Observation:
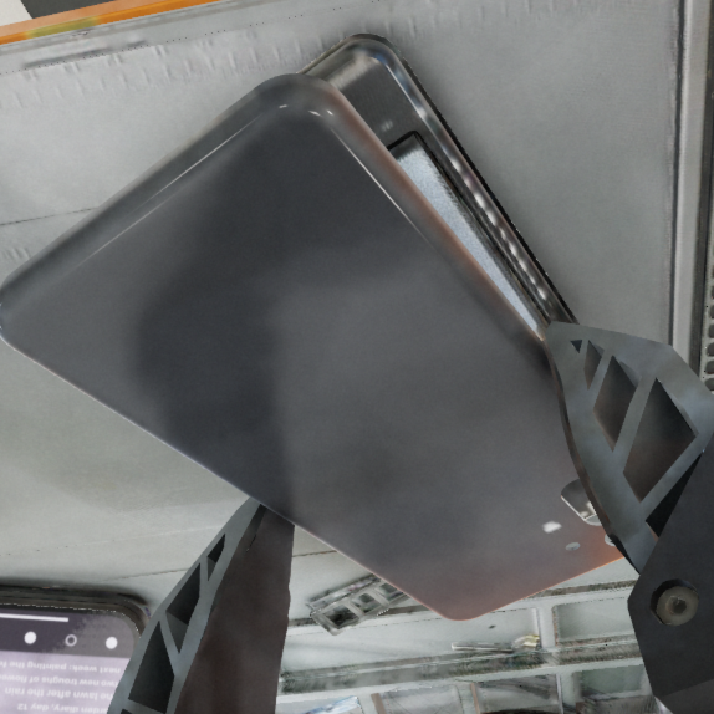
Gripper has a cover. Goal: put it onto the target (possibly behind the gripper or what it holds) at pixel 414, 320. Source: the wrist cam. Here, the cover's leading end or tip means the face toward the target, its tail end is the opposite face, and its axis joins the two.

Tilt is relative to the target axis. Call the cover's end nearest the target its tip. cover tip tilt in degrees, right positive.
-5

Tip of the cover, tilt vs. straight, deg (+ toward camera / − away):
9°

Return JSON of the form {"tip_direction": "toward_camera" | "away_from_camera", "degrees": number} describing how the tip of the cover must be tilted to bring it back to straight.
{"tip_direction": "away_from_camera", "degrees": 9}

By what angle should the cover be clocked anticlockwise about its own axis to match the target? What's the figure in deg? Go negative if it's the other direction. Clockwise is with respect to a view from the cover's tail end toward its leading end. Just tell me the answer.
-1

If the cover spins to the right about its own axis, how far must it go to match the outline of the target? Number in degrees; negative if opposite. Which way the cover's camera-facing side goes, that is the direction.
1

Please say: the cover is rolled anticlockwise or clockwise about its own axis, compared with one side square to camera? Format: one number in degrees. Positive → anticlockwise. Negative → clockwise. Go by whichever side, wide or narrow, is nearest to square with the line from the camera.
29

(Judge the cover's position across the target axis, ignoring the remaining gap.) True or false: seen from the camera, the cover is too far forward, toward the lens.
False

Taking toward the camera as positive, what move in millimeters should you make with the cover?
7.4 mm
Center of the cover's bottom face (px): [406, 430]
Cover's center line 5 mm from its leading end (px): [409, 447]
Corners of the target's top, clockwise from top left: [233, 262], [418, 141], [578, 371], [411, 454]
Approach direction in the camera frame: [-0.01, -0.58, 0.82]
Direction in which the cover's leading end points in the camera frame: [-0.11, -0.69, 0.72]
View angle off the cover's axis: 51 deg
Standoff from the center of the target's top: 34.3 mm
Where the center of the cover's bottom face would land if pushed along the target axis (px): [404, 343]
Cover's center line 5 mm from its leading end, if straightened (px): [406, 445]
